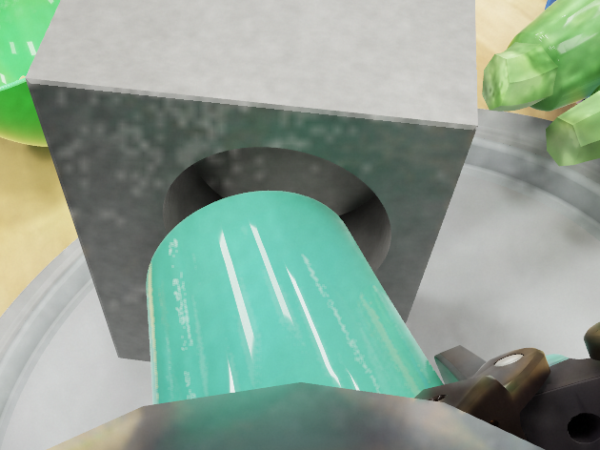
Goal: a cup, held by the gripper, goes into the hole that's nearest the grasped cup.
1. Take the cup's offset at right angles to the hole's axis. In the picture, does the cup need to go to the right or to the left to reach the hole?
It needs to go to the right.
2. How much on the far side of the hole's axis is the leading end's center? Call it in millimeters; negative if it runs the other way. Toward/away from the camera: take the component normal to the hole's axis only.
1.4
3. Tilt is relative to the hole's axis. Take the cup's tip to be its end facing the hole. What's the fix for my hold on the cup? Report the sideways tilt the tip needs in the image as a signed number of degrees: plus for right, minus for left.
20°
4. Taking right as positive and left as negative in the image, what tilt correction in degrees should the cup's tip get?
20°
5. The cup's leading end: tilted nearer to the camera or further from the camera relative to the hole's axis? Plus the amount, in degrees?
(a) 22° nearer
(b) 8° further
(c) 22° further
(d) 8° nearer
b
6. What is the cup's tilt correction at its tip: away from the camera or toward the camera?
The tip needs 8° toward the camera.
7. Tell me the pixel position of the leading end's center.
x=248, y=263
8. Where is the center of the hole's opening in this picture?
x=275, y=234
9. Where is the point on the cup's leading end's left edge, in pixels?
x=150, y=271
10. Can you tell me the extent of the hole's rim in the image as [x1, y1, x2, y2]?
[162, 147, 391, 300]
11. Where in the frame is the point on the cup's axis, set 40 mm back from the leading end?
x=283, y=379
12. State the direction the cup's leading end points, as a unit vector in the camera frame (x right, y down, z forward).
[-0.22, -0.80, 0.56]
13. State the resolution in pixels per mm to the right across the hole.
3.5
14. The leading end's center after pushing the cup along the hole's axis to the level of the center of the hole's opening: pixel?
x=254, y=233
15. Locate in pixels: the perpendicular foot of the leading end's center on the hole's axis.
x=270, y=263
